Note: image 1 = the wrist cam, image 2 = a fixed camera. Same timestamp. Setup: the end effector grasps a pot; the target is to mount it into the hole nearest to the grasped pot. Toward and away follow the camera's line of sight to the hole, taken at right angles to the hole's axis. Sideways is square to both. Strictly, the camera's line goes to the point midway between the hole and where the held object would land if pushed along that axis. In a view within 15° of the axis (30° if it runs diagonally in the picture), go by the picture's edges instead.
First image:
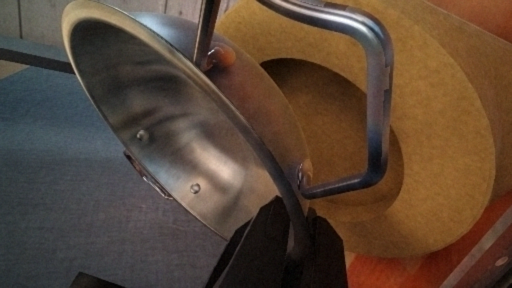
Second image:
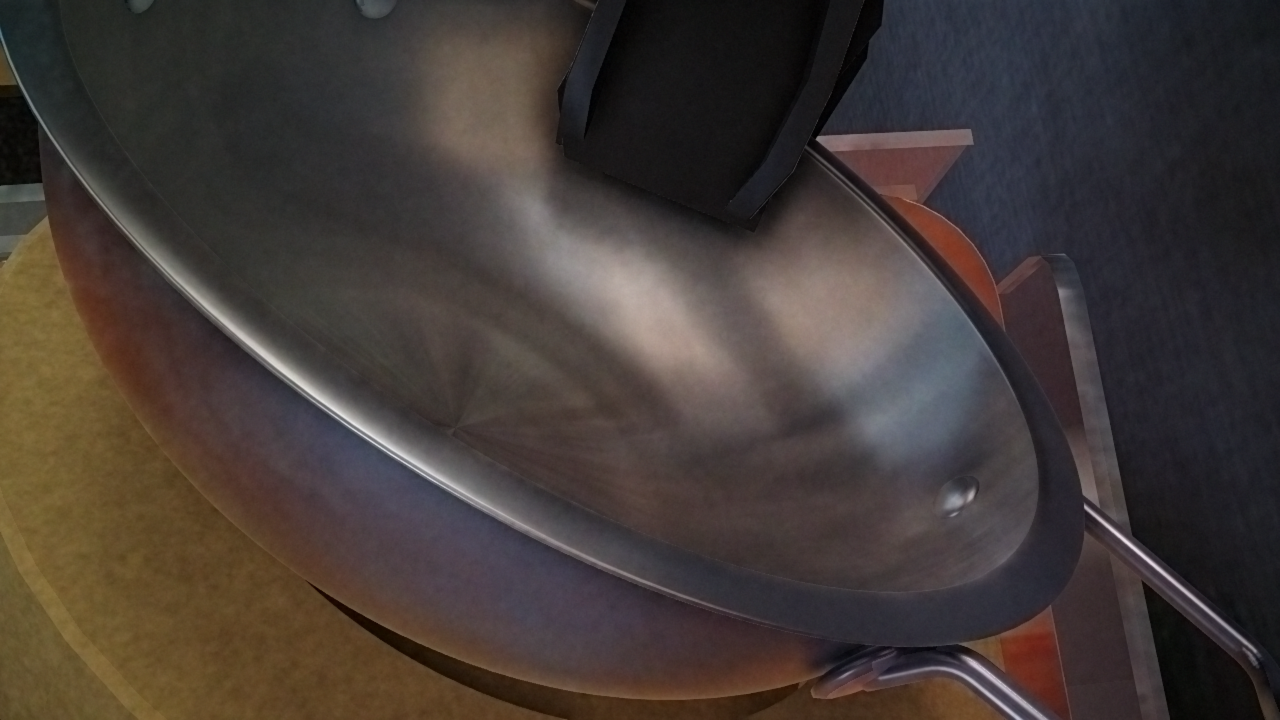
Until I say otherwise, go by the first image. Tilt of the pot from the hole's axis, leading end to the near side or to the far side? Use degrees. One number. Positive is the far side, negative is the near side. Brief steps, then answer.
Leading end at [234, 112]
30 mm back along its center line: [175, 163]
If it were straight, that would be at [172, 156]
The difference has a component of 2.5 px to the far side
At about 1.12 px/mm, that's 2.5 / 1.12 = 2.2 mm
Its rear end leans asin(2.2 / 30) = 4° that way, so its leading end points to the near side
Answer: -4
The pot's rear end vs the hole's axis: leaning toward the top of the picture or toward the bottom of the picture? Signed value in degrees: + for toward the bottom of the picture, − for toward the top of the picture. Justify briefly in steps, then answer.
Leading end at [234, 112]
30 mm back along its center line: [175, 163]
If it were straight, that would be at [172, 156]
The difference has a component of 6.4 px toward the bottom of the picture
At about 3.08 px/mm, that's 6.4 / 3.08 = 2.1 mm
Its rear end leans asin(2.1 / 30) = 4° that way, so its leading end points toward the top of the picture
Answer: +4
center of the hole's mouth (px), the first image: [300, 150]
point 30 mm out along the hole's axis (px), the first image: [258, 195]
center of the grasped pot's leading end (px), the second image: [452, 431]
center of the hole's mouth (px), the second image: [548, 444]
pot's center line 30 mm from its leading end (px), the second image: [608, 180]
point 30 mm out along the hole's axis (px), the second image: [656, 244]
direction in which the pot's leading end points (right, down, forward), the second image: [-0.51, 0.73, 0.46]
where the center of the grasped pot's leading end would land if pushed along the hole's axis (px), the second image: [394, 549]
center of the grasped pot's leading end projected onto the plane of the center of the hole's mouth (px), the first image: [260, 93]
